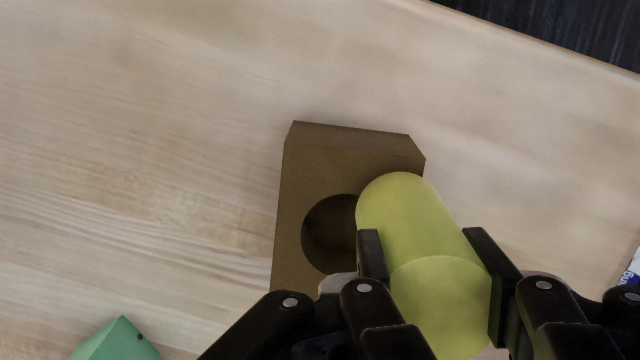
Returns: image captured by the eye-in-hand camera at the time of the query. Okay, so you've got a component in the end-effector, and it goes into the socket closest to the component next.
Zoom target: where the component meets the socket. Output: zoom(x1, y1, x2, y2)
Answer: zoom(220, 0, 580, 360)
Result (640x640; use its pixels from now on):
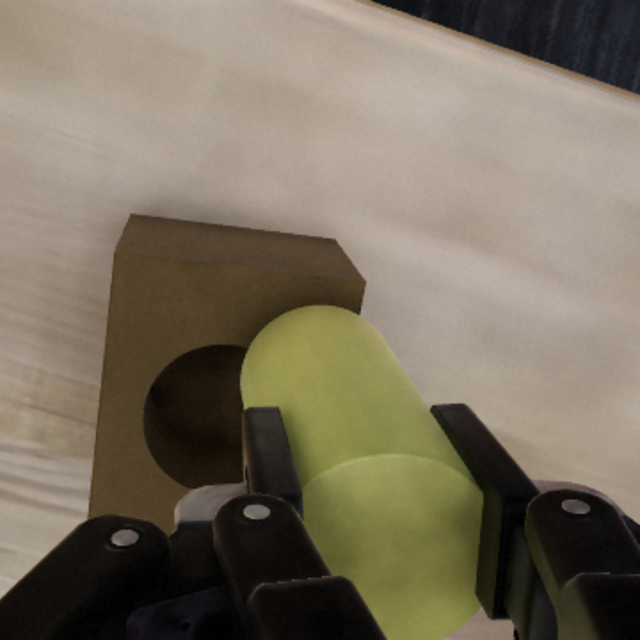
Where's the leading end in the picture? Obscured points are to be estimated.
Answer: (316, 379)
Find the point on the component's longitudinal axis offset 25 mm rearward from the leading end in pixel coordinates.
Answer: (332, 423)
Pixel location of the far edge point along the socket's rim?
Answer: (238, 494)
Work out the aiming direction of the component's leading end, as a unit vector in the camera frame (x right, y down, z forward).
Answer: [0.02, -0.31, 0.95]
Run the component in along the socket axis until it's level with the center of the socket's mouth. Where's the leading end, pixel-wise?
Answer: (314, 374)
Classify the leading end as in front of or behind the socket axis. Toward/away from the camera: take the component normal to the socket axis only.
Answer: in front
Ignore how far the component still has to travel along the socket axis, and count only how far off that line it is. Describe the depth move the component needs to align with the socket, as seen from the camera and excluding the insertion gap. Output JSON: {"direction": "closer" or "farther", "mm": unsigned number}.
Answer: {"direction": "farther", "mm": 8.2}
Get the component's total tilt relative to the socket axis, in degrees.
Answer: 1
